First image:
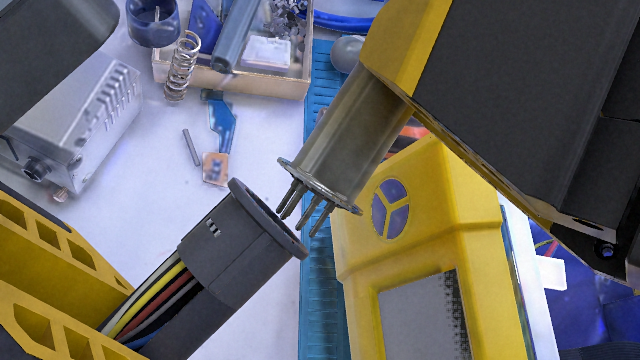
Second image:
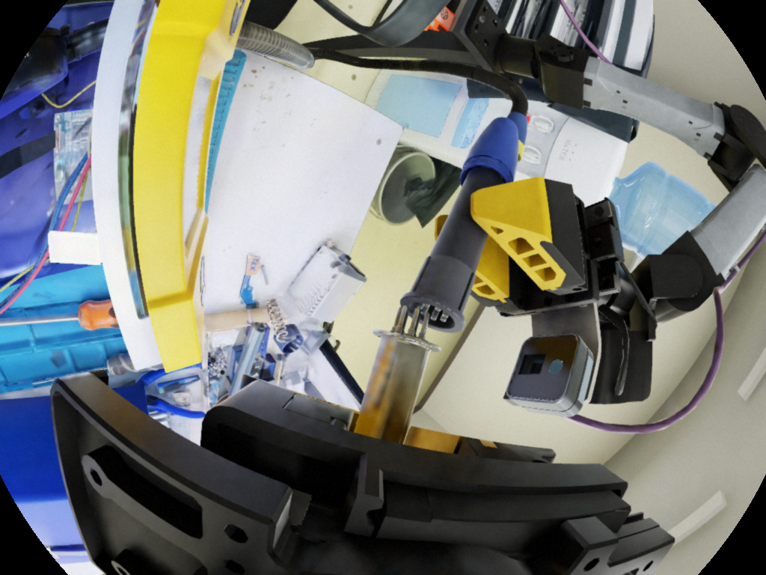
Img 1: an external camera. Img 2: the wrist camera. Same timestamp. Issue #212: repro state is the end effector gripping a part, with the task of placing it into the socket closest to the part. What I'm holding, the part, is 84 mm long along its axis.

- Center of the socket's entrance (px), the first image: (271, 215)
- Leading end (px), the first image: (294, 225)
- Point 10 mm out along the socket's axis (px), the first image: (297, 190)
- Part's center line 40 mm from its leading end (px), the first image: (372, 106)
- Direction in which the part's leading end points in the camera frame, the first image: [-0.55, 0.83, 0.06]
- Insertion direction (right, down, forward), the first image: [-0.72, 0.70, -0.03]
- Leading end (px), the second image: (415, 310)
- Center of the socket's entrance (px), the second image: (431, 316)
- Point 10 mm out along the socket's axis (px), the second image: (422, 336)
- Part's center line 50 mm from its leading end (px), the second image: (381, 427)
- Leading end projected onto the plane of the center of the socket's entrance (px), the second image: (417, 305)
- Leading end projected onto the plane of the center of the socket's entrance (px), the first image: (288, 231)
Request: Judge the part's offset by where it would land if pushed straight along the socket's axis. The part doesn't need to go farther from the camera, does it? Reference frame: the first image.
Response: No, it doesn't.
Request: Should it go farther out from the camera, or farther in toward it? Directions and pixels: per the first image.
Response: Farther in toward the camera, 5 mm.
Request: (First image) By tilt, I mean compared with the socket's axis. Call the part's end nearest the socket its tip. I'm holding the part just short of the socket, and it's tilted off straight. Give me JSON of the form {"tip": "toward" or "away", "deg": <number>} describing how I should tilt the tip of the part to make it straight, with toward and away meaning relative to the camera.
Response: {"tip": "toward", "deg": 5.6}
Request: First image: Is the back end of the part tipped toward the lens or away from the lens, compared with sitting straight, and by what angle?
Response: Toward the lens, 5.6°
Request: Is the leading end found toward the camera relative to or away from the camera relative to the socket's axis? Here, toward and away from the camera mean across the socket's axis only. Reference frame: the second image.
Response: Toward
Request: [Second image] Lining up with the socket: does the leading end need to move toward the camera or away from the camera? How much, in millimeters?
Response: Away, 4 mm
